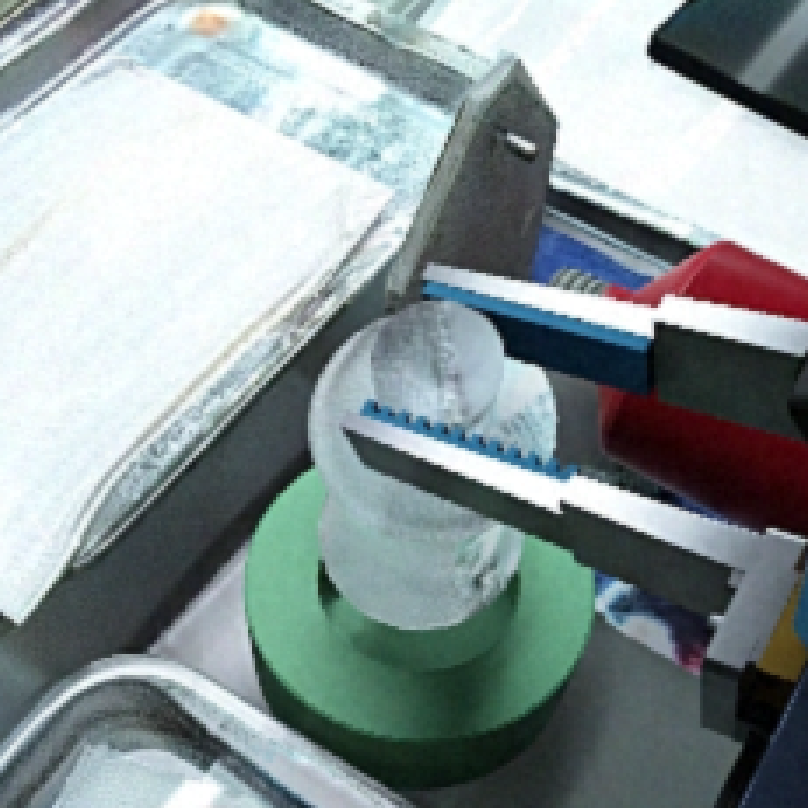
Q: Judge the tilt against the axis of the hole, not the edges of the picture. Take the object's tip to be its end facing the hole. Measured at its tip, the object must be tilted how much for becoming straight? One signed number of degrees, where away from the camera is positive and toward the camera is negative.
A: -16°
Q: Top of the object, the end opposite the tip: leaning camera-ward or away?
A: Camera-ward
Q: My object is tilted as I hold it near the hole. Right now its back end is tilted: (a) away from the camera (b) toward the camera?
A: b
